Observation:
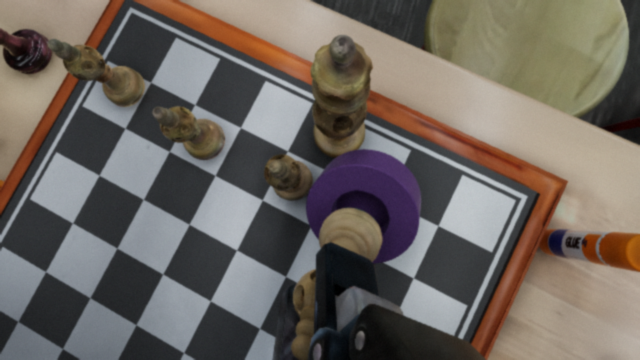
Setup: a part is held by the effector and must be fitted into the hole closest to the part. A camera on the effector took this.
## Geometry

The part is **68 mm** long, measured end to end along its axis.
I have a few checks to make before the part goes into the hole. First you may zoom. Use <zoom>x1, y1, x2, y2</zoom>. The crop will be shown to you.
<zoom>230, 110, 480, 360</zoom>
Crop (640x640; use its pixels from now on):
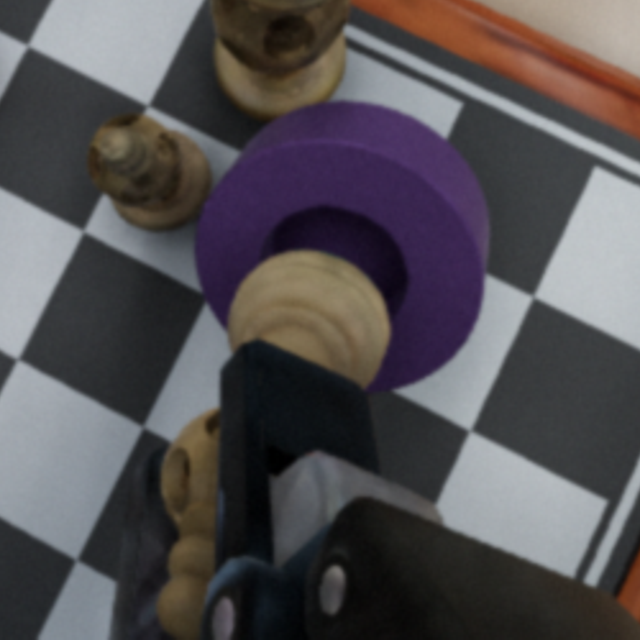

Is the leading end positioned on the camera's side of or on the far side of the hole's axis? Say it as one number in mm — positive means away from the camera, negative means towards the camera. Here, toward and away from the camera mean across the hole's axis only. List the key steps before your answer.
Leading end at (312, 316), hole at (331, 275)
Gap along the axis ≈ 19.8 mm
Pushed straight in, it lands at (334, 262)
Its miss has a component of 13.3 px towards the camera
Scale that way ≈ 4.15 px/mm
Offset = 13.3 / 4.15 = 3.2 mm
Answer: -3.2

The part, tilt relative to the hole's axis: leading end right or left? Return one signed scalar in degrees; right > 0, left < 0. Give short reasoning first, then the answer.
Leading end at (312, 316)
50 mm back along its center line: (226, 518)
If it were straight, that would be at (231, 518)
The difference has a component of 5.1 px left
At about 7.48 px/mm, that's 5.1 / 7.48 = 0.7 mm
Its back end leans asin(0.7 / 50) = 1° that way, so its leading end points right
Answer: 1
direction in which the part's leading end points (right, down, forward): [0.31, -0.42, 0.85]
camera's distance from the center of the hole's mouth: 18.4 cm
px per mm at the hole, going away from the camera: 4.1
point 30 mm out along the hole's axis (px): (297, 363)
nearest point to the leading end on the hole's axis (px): (310, 330)
